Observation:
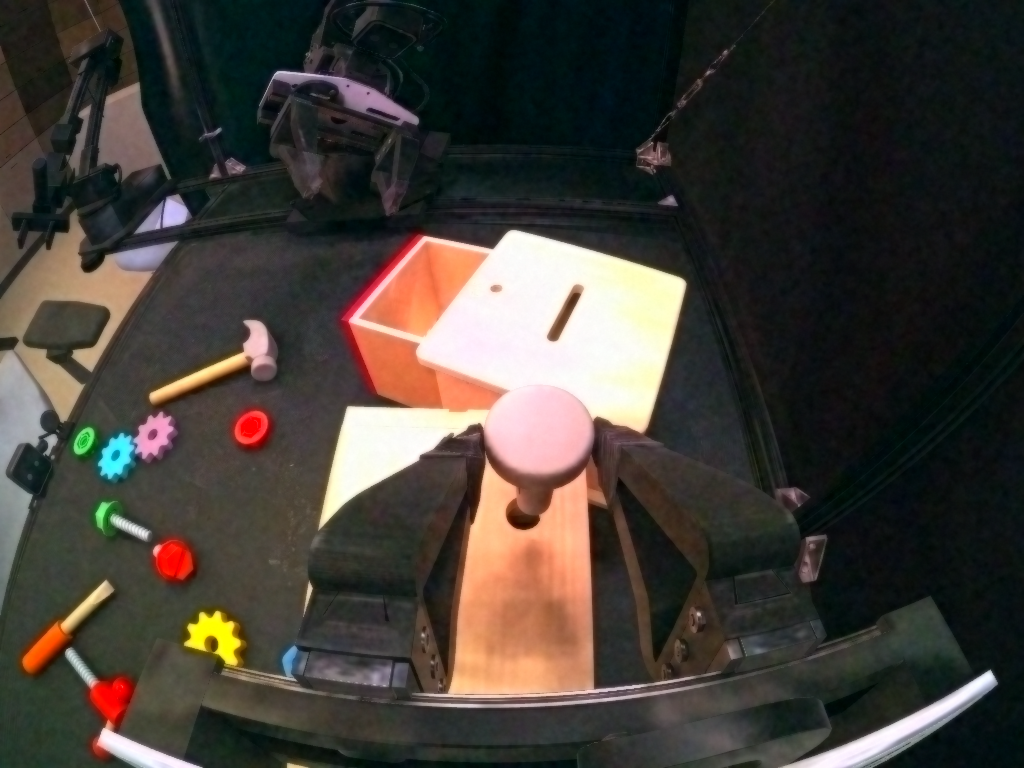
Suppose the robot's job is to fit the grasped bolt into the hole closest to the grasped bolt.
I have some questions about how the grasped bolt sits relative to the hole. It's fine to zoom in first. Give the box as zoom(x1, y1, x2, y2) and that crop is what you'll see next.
zoom(470, 410, 640, 580)
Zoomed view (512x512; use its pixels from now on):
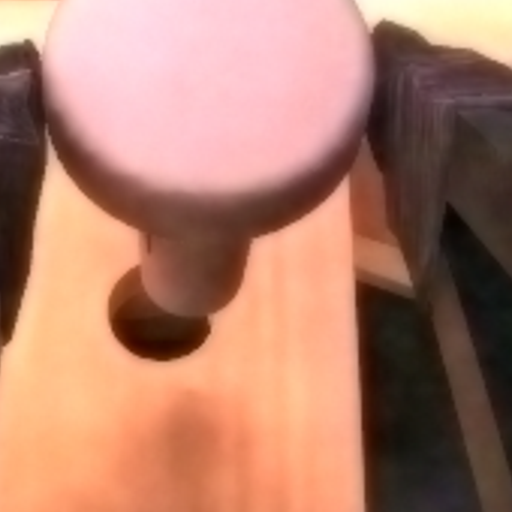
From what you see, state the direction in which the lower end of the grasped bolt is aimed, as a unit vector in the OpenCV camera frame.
[0.01, 0.61, 0.79]
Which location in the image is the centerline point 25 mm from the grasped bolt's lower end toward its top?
(199, 187)
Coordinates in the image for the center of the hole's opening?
(161, 310)
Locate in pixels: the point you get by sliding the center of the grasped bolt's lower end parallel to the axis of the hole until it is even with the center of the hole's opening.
(185, 337)
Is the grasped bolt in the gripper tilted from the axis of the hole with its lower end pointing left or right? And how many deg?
right, 0.4 degrees
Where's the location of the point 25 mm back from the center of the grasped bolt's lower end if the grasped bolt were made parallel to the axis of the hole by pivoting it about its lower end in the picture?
(200, 190)
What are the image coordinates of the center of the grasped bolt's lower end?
(192, 271)
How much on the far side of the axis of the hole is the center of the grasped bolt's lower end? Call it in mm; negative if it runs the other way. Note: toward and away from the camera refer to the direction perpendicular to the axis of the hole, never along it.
-4.1
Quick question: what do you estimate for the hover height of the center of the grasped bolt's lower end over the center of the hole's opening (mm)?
26.2 mm
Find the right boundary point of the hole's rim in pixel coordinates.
(216, 314)
